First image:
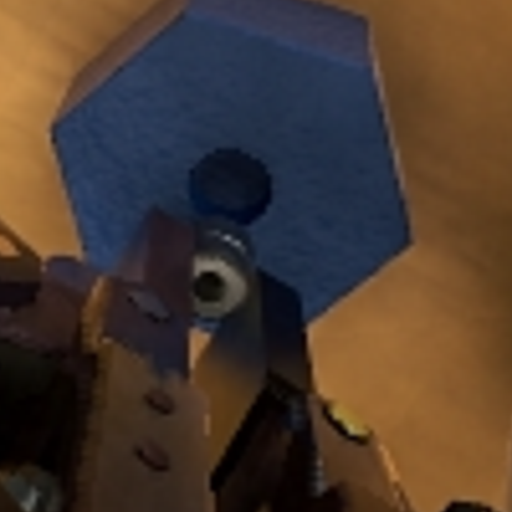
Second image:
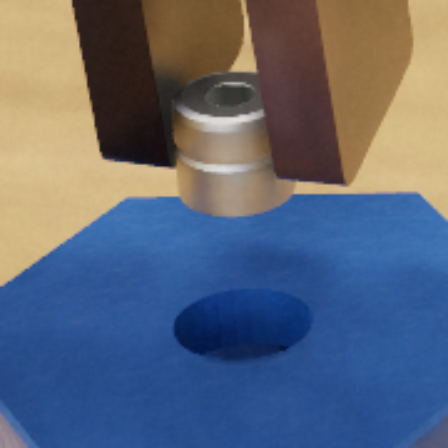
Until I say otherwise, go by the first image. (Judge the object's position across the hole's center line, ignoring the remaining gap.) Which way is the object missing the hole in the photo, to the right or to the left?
It's missing it to the left.
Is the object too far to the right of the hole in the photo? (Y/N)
N
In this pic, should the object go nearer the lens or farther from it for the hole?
Nearer
